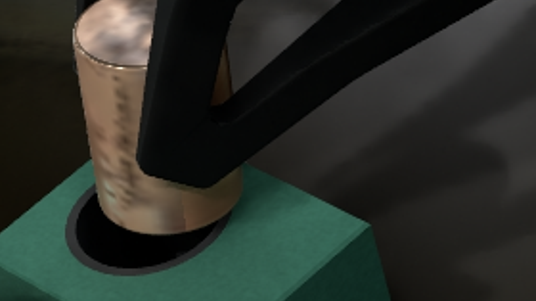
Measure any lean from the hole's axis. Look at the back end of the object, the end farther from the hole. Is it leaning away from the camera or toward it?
Away

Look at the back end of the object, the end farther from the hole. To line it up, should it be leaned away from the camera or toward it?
Toward it

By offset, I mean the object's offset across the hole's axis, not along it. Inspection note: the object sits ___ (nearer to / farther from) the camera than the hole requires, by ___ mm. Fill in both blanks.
Farther from, 1.5 mm

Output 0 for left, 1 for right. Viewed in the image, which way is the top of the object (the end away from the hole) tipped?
1

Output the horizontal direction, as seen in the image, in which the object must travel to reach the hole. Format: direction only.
left

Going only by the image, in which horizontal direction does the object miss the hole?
Rightward

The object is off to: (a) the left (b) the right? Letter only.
b
